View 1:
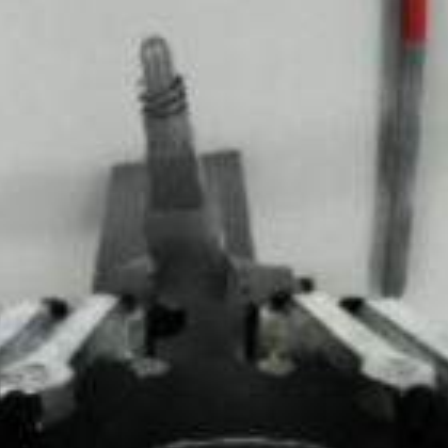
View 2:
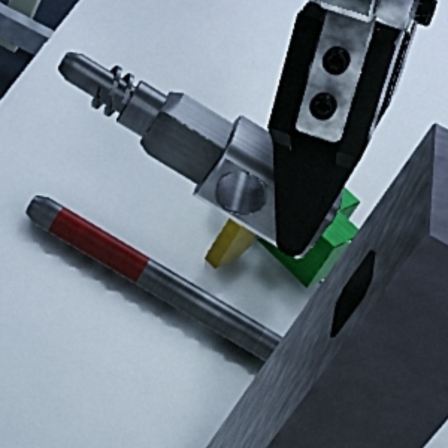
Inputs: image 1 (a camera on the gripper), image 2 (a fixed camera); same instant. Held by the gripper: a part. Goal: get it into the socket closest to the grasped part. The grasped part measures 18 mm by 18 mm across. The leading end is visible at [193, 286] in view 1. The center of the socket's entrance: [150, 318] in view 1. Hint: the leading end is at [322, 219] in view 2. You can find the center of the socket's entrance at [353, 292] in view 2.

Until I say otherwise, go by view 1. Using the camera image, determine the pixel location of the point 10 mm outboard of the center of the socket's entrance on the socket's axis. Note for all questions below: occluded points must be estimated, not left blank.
[145, 289]
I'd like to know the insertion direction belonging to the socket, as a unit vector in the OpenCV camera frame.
[0.17, 0.93, 0.32]
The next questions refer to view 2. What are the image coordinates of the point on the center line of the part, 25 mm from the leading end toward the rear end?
[231, 163]
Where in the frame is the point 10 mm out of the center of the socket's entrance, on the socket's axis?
[314, 272]
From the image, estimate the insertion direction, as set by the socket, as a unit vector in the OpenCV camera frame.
[0.88, 0.47, 0.11]
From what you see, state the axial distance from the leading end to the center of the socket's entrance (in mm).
12 mm
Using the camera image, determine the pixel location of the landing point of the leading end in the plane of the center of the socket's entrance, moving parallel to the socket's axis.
[368, 244]
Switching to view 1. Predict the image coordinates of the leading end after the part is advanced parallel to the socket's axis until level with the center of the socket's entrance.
[199, 324]
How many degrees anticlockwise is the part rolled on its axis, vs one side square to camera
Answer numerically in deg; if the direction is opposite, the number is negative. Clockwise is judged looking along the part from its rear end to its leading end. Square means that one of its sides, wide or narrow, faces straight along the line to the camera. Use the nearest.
-5
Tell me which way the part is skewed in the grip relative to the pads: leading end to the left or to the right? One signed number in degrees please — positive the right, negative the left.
9
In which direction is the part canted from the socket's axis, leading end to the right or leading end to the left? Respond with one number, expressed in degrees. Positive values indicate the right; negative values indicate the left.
1
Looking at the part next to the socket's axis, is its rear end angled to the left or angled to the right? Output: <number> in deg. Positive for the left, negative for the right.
1
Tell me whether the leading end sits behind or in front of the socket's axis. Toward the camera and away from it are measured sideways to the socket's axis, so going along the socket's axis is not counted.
In front
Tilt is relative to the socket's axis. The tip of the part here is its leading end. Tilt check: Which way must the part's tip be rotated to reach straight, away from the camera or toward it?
The tip must be rotated 4° toward the camera.
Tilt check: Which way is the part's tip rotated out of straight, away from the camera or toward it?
The tip is rotated 4° away from the camera.
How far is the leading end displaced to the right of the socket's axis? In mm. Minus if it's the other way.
13
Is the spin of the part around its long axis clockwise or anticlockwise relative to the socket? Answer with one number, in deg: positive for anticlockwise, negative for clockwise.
-1
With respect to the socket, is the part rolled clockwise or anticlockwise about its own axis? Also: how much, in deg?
Clockwise, 1°
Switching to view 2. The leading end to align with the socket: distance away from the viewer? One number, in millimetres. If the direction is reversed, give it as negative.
-9
